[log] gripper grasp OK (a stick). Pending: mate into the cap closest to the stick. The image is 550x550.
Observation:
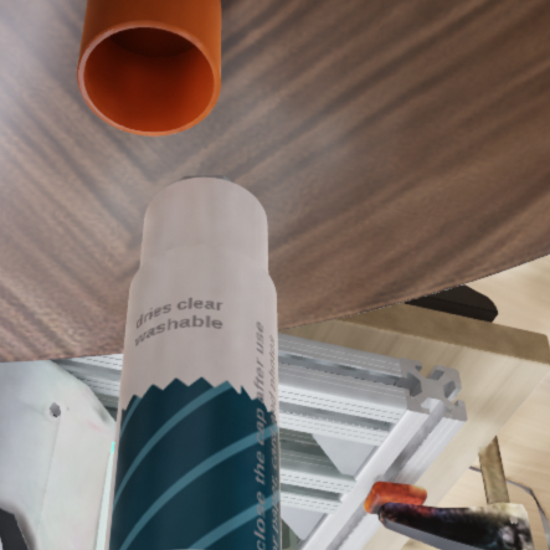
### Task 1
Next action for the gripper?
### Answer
Swing the stick's rear end 4° farther from the camera, pivoting on its leading end. Shift the stick 11.8 mm left and 19.8 mm closer to the camera. Then push it straight in.
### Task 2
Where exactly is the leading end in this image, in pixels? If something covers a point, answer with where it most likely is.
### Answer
(206, 211)
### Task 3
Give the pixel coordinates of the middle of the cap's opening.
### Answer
(149, 81)
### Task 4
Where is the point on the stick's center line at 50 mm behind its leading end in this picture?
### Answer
(198, 416)
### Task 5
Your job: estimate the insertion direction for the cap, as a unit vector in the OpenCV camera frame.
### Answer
[-0.01, -0.80, 0.59]
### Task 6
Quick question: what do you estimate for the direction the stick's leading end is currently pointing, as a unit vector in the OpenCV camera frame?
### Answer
[0.00, -0.77, 0.64]
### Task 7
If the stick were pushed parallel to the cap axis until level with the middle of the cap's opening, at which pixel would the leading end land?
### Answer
(207, 166)
